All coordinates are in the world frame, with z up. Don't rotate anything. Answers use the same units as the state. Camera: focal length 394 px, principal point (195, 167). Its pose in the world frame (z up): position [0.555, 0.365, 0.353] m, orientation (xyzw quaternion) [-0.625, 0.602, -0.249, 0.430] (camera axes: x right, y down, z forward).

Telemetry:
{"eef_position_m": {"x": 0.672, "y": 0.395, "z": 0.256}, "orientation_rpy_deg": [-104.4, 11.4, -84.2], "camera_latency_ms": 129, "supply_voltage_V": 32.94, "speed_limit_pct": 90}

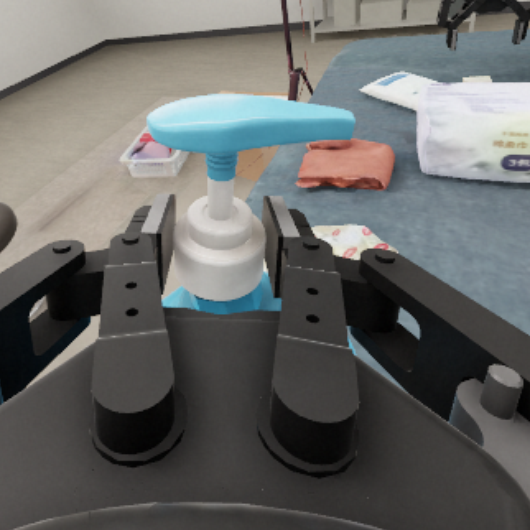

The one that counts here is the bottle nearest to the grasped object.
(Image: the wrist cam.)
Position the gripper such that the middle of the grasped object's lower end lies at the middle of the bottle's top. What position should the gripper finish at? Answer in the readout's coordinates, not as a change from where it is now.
{"x": 0.672, "y": 0.395, "z": 0.252}
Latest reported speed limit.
90%
